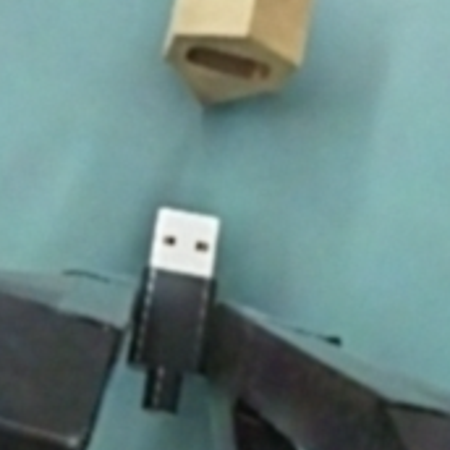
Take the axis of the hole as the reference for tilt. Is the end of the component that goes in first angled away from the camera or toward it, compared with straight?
away

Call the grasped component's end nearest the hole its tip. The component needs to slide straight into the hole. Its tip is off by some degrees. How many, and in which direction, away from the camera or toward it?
9 degrees, away from the camera.

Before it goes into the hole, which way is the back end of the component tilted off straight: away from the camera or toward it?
The back end is tilted 9° toward the camera.

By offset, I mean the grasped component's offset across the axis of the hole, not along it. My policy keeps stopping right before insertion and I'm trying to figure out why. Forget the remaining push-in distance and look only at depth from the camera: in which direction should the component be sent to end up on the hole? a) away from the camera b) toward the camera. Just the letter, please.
b

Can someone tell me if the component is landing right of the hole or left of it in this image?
It's landing left of it.

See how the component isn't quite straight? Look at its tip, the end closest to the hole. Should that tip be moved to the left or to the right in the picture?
Right

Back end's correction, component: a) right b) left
b
